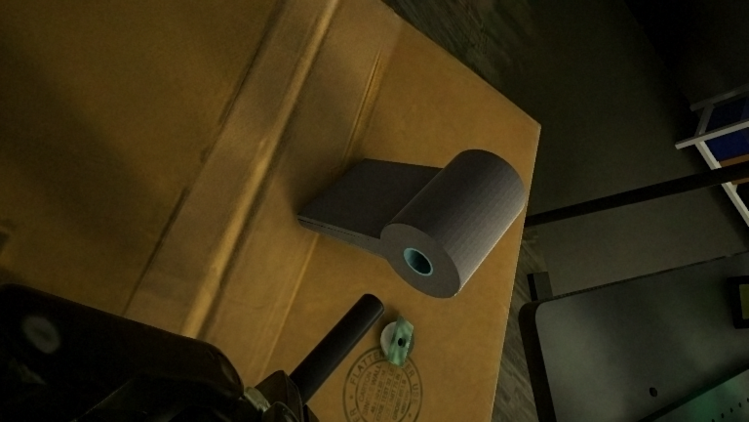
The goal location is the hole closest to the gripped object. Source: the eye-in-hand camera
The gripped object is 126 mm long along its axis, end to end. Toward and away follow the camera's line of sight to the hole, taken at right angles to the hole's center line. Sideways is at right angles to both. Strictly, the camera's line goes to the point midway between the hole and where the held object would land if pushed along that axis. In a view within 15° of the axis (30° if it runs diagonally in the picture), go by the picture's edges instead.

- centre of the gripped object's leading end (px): (375, 301)
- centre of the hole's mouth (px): (418, 262)
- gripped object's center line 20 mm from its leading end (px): (342, 339)
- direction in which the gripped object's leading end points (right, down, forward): [0.61, -0.58, 0.55]
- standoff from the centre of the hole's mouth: 23.8 mm
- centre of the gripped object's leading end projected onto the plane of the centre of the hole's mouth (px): (411, 262)
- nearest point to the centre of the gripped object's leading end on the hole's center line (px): (382, 302)
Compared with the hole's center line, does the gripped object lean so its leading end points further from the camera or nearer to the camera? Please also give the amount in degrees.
further, 1°
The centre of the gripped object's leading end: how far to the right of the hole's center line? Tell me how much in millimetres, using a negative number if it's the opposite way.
-2.0
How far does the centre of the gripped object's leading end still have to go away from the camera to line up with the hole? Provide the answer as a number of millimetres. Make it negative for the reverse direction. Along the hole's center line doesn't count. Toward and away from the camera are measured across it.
-3.9
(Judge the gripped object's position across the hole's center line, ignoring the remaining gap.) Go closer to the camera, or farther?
Closer.
